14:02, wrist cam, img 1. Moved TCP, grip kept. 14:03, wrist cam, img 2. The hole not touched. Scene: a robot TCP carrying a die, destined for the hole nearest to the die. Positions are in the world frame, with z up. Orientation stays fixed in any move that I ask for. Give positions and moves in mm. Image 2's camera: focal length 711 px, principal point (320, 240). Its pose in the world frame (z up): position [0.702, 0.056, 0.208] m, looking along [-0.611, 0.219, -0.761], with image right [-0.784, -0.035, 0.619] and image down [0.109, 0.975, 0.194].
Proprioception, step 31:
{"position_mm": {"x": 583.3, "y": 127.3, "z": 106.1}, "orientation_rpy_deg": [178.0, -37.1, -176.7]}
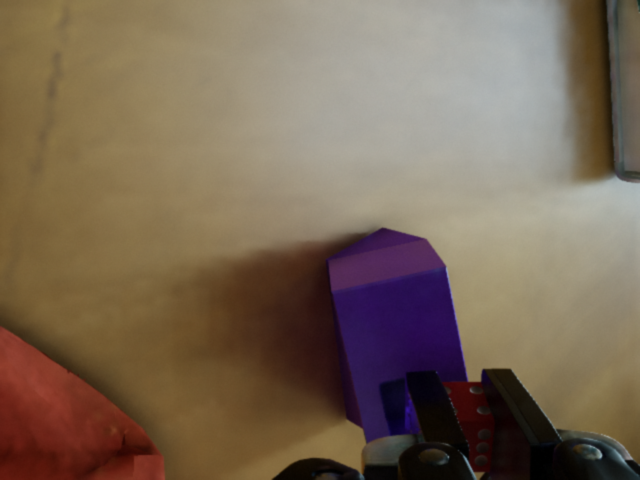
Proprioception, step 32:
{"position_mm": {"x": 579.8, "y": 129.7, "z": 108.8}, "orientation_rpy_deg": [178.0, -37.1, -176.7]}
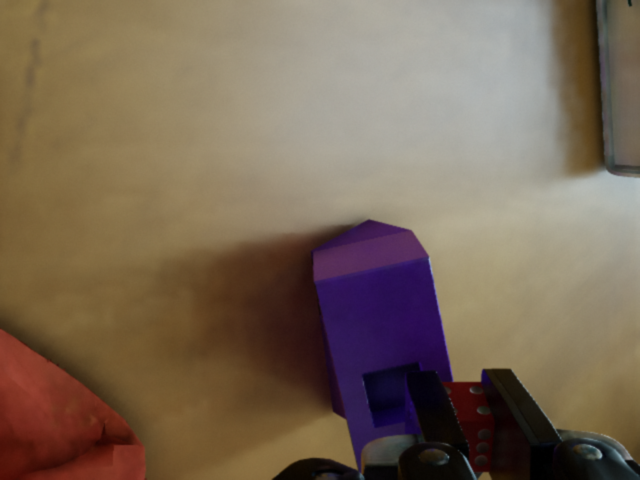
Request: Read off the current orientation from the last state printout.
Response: [178.0, -37.1, -176.7]
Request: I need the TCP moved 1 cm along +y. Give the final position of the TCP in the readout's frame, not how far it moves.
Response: {"x": 579.8, "y": 139.7, "z": 108.8}
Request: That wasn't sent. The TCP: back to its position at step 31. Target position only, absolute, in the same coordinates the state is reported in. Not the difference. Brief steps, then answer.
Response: Now at {"x": 579.8, "y": 129.7, "z": 108.8}
Move by {"x": 3.5, "y": -2.4, "z": -2.7}
x: 579.8 + 3.5 = 583.3
y: 129.7 - 2.4 = 127.3
z: 108.8 - 2.7 = 106.1
Final answer: {"x": 583.3, "y": 127.3, "z": 106.1}
